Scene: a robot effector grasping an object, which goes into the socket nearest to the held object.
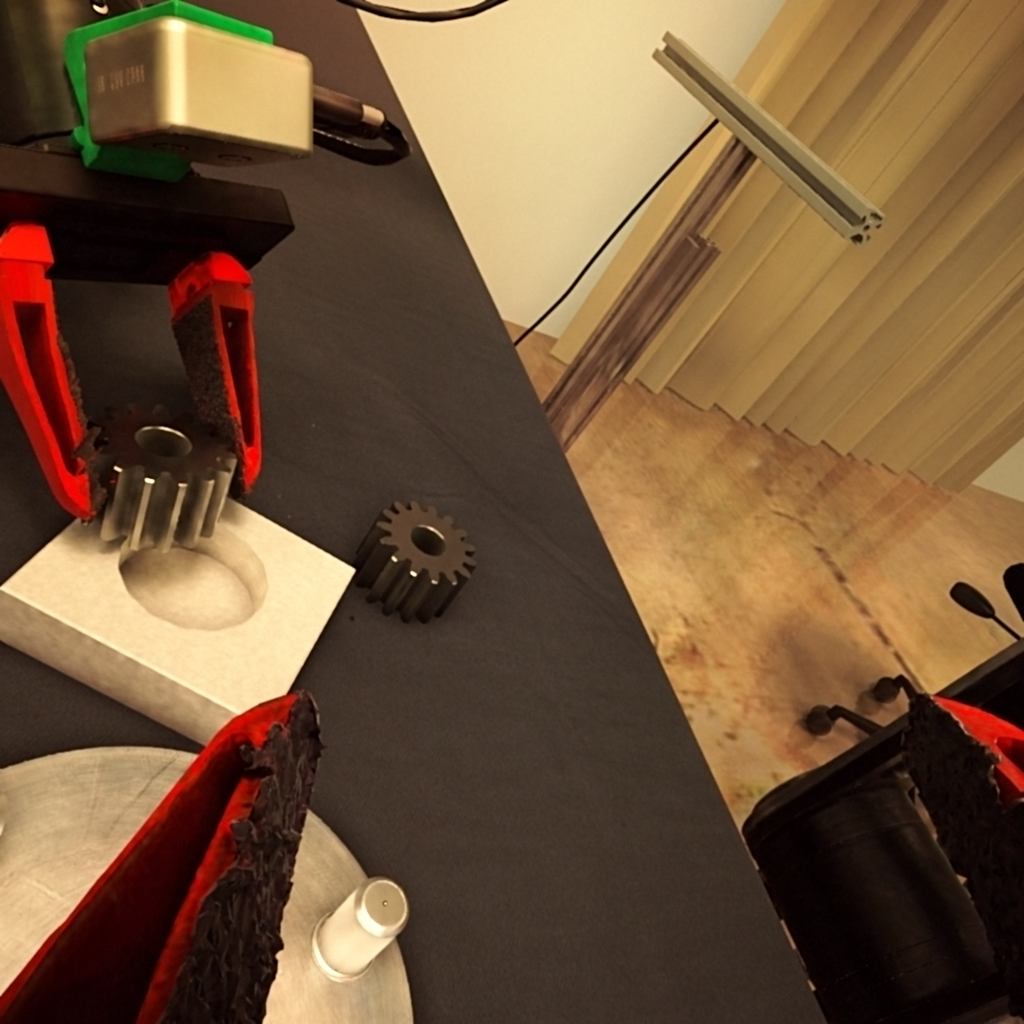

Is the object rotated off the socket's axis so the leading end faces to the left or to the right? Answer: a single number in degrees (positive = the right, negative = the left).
6
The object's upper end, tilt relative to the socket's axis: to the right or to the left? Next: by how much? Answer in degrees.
Left, 6 degrees
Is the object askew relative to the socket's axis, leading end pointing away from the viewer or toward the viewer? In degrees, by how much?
Toward, 7 degrees
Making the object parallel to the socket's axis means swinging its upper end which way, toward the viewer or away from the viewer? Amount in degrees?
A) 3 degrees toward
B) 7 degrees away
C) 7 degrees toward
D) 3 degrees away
C
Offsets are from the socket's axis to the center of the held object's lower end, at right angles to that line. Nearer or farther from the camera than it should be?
farther
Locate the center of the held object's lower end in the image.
[147, 509]
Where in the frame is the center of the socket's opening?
[196, 571]
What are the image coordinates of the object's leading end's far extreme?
[165, 474]
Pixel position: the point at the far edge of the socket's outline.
[214, 523]
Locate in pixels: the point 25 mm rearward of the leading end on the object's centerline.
[163, 442]
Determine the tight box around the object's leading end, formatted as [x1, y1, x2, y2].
[70, 469, 217, 553]
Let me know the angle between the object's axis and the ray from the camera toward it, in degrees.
54 degrees
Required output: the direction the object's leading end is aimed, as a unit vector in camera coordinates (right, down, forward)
[-0.40, 0.78, 0.48]
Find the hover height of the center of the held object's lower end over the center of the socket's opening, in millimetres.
6 mm
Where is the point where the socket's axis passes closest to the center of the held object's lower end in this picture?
[202, 559]
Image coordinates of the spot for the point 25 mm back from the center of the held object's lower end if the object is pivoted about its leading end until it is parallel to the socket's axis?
[169, 451]
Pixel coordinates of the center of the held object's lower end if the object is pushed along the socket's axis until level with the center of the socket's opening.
[142, 521]
